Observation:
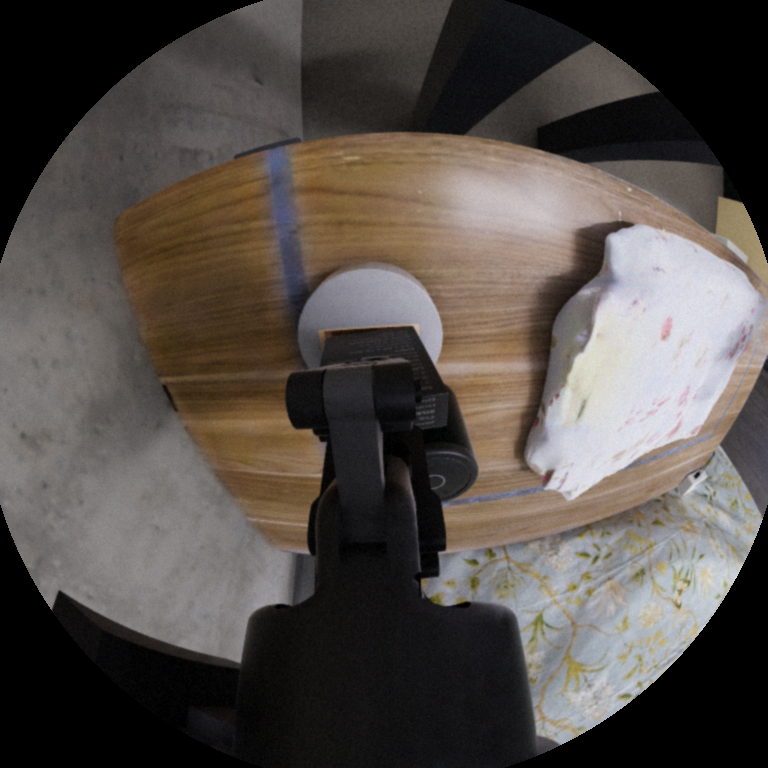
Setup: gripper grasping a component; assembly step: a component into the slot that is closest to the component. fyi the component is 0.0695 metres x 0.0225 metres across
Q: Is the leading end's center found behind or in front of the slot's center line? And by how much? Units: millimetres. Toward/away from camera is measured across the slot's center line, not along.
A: 0 mm
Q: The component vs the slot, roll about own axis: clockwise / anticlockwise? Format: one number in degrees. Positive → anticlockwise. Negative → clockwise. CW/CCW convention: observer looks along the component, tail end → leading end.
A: 2
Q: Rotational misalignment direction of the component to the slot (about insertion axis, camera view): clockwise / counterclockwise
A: counterclockwise
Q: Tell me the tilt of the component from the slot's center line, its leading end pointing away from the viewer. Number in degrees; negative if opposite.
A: 3
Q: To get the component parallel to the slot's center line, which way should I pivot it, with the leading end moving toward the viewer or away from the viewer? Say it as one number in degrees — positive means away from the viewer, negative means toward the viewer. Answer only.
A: -3
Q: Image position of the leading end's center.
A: (371,344)
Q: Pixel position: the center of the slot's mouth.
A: (369,341)
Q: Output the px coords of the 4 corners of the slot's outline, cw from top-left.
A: (324,331), (413,325), (413,352), (328,357)
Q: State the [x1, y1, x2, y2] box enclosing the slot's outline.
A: [324, 325, 413, 357]
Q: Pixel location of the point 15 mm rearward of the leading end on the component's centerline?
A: (372,352)
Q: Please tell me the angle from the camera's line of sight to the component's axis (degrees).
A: 25°
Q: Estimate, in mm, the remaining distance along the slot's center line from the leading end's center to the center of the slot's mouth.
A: 5 mm
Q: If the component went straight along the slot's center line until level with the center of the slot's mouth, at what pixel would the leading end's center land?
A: (371,341)
